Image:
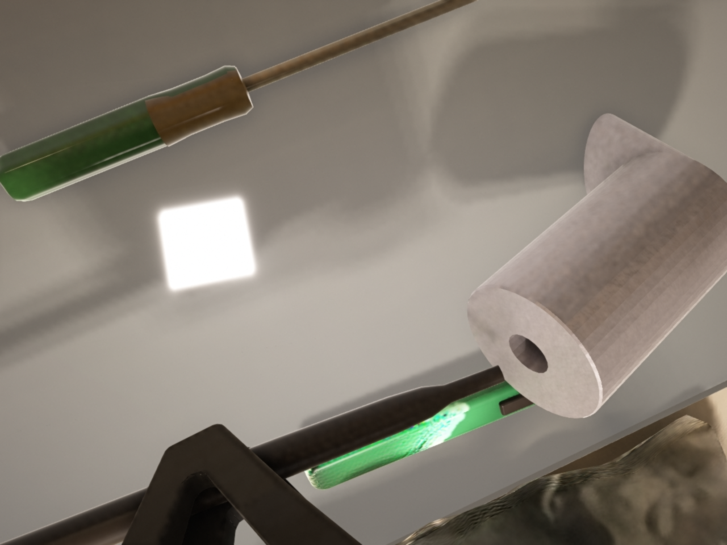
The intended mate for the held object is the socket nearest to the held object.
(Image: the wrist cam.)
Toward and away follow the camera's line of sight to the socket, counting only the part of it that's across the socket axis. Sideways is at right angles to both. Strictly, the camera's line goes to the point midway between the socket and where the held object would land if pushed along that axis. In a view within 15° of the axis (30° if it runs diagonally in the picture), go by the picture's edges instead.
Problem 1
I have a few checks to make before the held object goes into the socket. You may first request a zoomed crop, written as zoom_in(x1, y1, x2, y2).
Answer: zoom_in(340, 320, 540, 520)
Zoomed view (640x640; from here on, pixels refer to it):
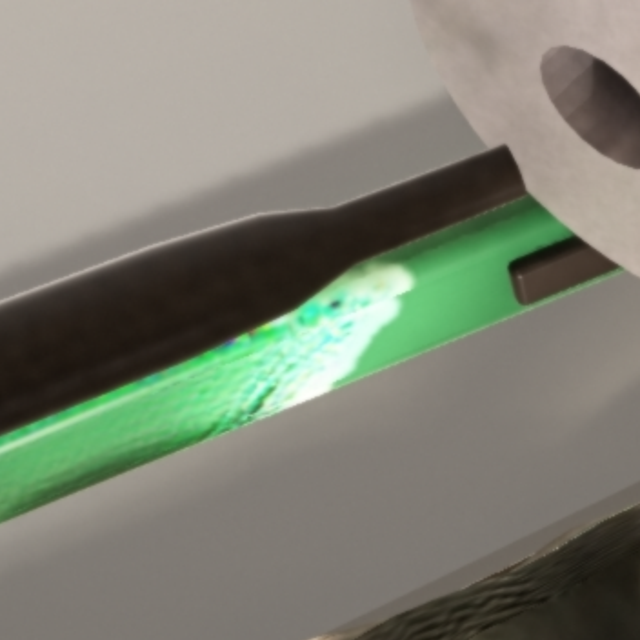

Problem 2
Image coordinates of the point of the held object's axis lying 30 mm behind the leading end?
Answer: x=119, y=322

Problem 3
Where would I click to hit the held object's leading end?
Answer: x=515, y=169

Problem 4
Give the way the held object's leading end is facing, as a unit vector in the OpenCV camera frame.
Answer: [0.93, -0.36, -0.01]

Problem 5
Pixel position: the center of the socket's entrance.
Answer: x=601, y=107

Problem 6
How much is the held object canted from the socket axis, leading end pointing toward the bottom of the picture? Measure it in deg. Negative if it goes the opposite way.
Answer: +22

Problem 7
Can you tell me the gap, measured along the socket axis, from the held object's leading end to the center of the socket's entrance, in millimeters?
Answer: 6 mm

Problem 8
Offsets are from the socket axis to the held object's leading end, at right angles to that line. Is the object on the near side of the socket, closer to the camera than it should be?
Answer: No

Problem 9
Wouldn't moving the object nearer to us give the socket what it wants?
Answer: Yes

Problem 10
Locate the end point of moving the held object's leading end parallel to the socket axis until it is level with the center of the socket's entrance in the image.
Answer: x=566, y=121

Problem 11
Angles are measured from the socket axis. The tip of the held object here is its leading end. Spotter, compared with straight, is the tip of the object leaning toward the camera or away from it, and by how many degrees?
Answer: Toward the camera, 17°

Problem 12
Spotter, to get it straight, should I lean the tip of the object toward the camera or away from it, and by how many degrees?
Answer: Away from the camera, 17°
